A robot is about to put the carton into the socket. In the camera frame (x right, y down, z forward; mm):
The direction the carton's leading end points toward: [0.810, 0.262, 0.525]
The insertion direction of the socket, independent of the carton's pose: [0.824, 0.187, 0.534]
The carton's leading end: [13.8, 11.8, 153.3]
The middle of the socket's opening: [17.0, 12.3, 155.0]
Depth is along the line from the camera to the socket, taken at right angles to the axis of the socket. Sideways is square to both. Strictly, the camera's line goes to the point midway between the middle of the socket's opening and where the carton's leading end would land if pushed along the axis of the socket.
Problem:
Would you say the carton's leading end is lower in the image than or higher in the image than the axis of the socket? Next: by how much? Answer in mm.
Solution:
0.2 mm lower
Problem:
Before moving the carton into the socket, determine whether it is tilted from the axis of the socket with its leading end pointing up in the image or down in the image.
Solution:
down
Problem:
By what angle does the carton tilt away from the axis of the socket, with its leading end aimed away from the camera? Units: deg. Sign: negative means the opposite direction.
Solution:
-0.2
